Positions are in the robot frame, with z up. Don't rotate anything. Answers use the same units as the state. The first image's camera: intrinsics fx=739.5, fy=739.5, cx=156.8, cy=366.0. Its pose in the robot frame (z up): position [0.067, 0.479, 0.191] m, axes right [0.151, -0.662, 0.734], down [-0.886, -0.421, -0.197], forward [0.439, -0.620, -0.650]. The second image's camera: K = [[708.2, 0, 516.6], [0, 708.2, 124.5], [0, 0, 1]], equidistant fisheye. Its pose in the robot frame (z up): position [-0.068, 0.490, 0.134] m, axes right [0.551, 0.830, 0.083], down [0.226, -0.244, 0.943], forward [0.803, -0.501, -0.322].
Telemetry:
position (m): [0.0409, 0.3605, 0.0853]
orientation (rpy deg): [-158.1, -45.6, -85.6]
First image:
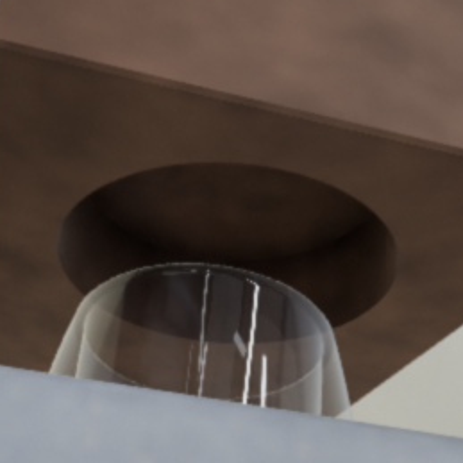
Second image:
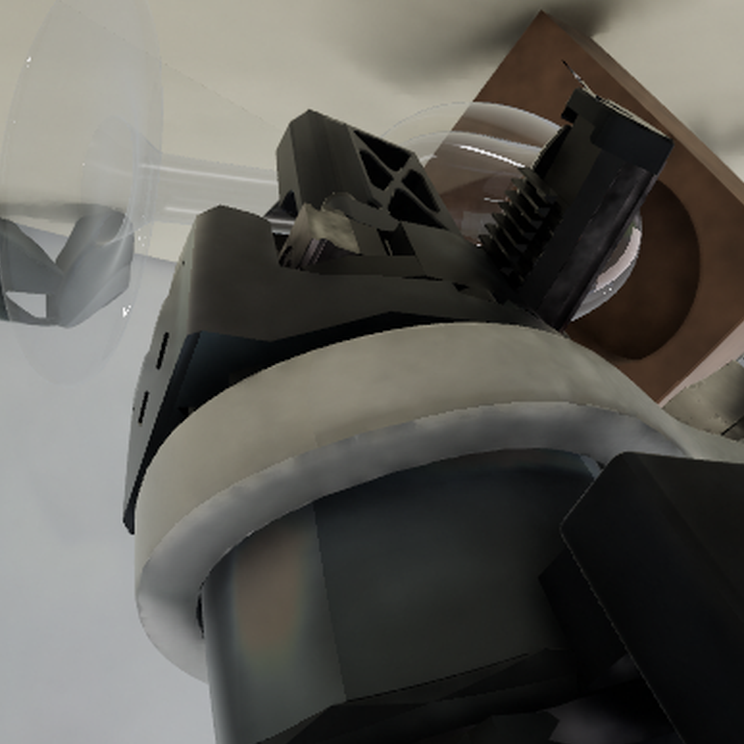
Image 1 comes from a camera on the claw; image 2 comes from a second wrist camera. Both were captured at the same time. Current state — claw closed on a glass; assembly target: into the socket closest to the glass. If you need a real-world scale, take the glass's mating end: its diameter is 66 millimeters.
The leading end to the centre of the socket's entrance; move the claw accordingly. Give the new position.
[0.0483, 0.3719, 0.0991]
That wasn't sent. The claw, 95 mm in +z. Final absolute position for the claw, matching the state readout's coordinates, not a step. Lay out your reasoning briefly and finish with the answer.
Now at [0.0409, 0.3605, 0.0853]
Move by [0.0000, 0.0000, 0.0950]
x: 0.0409 + 0.0000 = 0.0409
y: 0.3605 + 0.0000 = 0.3605
z: 0.0853 + 0.0950 = 0.1803
Final answer: [0.0409, 0.3605, 0.1803]
